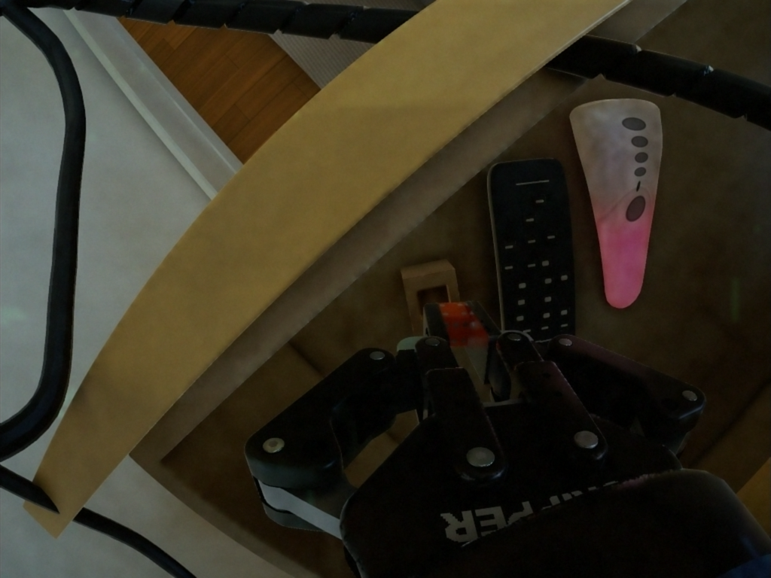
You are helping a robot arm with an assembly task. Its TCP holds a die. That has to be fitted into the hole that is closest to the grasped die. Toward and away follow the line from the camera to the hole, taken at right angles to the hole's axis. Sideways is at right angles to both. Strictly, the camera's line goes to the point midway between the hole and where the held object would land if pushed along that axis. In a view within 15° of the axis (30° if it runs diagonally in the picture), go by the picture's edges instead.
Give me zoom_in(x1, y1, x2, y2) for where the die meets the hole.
zoom_in(390, 270, 490, 370)
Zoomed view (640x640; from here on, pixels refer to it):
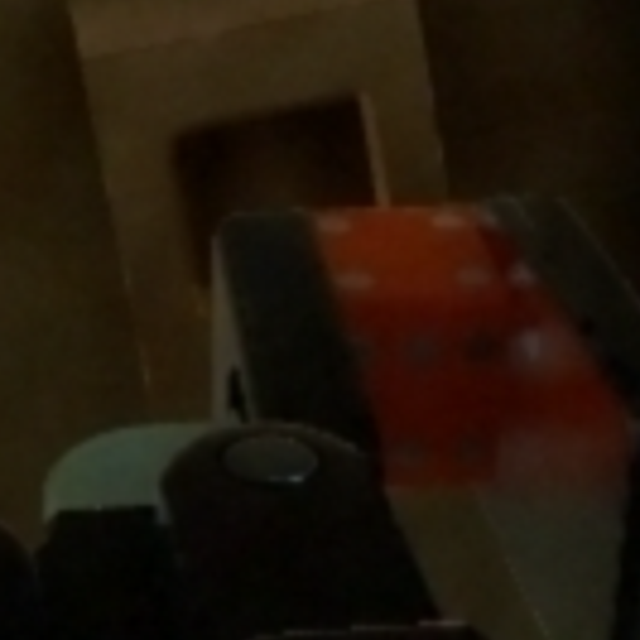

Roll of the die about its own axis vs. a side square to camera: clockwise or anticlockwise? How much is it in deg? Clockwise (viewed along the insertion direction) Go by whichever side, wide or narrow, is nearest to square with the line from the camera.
22 deg clockwise

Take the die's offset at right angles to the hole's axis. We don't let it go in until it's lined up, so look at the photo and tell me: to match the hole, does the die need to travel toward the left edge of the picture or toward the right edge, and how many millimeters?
Toward the left edge, 3.5 mm

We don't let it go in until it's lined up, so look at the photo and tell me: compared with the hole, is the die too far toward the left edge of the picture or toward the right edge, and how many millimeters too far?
Toward the right edge, 3.5 mm

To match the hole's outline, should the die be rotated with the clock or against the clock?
against

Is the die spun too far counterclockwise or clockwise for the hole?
Clockwise

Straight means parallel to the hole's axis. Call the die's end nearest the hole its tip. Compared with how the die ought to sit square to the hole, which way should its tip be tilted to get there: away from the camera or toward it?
Away from the camera

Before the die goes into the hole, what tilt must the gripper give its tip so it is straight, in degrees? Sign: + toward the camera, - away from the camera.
-9°
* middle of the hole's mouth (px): (284, 207)
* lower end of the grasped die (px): (374, 294)
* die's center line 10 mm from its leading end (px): (401, 363)
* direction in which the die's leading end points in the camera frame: [-0.04, -0.41, 0.91]
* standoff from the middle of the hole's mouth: 26.6 mm
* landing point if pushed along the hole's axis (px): (322, 190)
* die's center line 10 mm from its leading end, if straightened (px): (398, 341)
